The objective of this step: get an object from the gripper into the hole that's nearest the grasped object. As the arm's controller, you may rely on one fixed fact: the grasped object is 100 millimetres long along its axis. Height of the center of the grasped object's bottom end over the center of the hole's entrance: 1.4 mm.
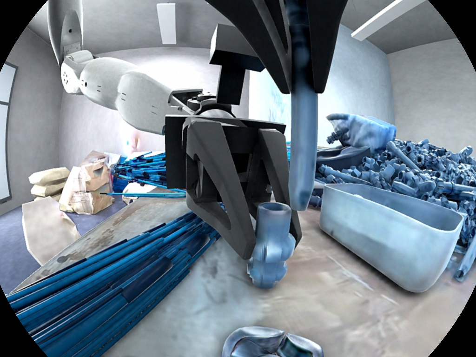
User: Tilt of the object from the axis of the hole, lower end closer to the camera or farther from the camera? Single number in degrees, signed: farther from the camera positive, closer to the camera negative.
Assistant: 1

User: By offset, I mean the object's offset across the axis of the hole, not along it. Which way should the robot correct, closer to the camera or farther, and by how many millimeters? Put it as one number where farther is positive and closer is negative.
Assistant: +3.2 mm
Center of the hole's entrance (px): (274,206)
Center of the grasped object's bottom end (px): (298,208)
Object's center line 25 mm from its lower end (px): (303,146)
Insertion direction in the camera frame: [-0.03, 0.99, 0.16]
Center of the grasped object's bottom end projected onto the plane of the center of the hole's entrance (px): (298,211)
